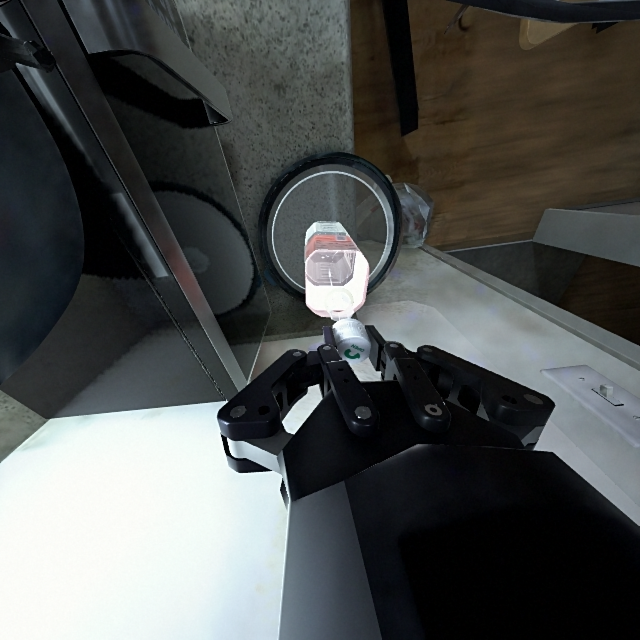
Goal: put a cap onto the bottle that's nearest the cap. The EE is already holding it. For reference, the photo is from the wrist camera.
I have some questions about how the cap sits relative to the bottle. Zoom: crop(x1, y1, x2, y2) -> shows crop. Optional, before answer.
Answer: crop(280, 250, 380, 350)
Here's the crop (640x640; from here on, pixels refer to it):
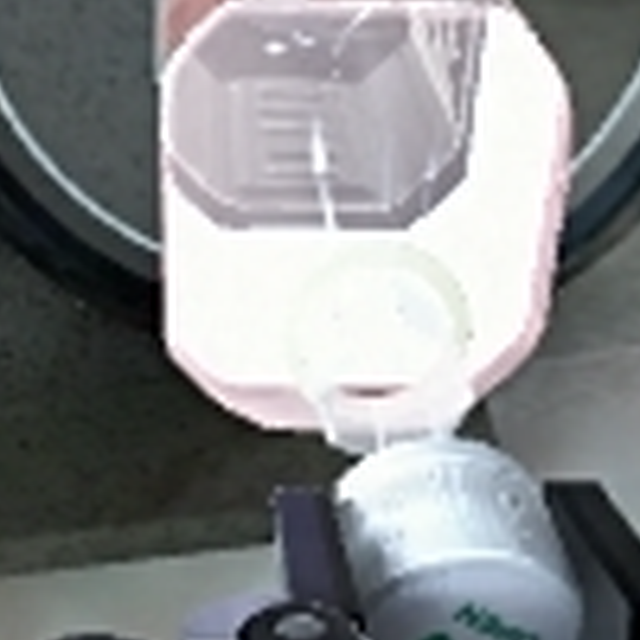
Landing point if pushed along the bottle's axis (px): [399, 408]
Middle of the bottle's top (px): [393, 398]
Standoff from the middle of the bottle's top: 32 mm
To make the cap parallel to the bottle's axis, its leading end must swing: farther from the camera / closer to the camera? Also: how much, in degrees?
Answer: Farther, 1°
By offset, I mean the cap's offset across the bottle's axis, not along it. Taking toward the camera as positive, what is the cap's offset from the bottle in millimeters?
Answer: -2 mm
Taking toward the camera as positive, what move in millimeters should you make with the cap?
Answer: 2 mm
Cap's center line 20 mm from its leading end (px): [453, 633]
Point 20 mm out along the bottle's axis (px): [410, 471]
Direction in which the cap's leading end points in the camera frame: [-0.05, -0.56, 0.83]
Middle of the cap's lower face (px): [427, 532]
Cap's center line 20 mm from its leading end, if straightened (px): [450, 632]
